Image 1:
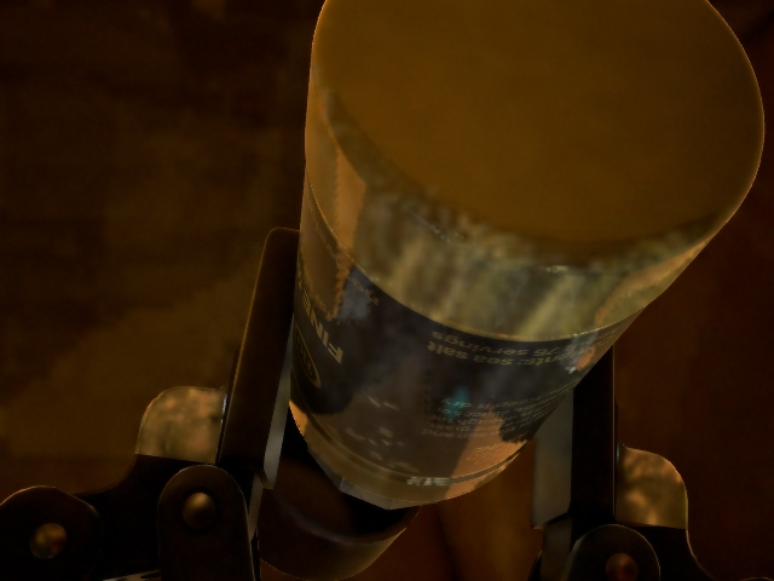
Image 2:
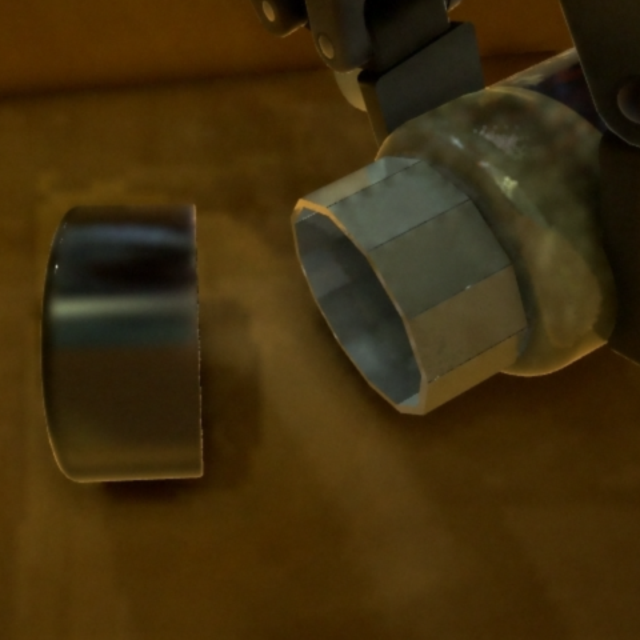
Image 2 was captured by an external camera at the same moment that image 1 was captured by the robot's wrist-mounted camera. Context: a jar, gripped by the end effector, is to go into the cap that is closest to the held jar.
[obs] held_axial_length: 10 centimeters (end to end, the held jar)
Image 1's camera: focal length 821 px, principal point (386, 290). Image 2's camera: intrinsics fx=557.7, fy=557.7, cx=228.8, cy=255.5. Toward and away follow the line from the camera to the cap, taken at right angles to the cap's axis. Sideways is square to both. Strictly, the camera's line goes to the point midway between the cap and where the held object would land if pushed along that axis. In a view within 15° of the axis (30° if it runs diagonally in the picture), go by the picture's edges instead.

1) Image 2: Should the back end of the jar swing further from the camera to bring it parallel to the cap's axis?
no
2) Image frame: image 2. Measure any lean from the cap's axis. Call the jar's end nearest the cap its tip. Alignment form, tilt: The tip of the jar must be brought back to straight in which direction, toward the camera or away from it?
The tip must be brought back 3° away from the camera.
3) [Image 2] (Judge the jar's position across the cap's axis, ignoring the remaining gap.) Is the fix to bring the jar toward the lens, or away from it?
Away from the lens, 5 mm.
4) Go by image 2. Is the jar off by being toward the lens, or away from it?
Toward the lens, 5 mm.
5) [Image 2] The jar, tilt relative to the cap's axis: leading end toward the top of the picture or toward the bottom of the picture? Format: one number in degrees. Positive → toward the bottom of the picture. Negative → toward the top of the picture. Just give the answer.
25
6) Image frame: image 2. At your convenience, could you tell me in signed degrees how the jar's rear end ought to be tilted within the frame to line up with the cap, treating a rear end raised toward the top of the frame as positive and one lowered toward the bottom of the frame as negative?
-25°
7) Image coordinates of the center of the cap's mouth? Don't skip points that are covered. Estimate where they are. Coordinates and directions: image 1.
(341, 452)
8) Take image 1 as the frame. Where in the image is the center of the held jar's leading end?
(395, 415)
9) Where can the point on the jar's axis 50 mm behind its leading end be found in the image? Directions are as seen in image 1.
(443, 301)
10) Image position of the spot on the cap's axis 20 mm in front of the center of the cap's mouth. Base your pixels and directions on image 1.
(379, 402)
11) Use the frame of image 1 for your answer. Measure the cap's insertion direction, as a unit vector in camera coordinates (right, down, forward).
[-0.44, 0.65, 0.62]
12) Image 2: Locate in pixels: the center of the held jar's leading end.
(350, 307)
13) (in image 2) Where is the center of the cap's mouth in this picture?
(199, 335)
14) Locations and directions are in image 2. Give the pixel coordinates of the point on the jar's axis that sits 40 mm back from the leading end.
(551, 200)
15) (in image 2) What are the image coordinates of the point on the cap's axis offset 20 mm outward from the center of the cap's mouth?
(318, 331)
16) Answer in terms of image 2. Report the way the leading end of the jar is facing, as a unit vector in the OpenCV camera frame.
[-0.89, 0.44, -0.14]
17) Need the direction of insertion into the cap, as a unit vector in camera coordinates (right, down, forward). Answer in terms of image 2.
[-1.00, 0.03, -0.06]
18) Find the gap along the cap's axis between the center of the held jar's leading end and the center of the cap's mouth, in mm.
24 mm
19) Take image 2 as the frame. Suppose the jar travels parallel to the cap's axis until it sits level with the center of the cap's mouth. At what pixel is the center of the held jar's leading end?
(198, 312)
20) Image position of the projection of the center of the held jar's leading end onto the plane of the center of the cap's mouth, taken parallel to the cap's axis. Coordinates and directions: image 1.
(346, 476)
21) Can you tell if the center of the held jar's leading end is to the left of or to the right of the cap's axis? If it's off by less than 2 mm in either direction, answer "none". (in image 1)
right
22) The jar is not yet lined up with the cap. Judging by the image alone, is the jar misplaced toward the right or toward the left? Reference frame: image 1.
Toward the right
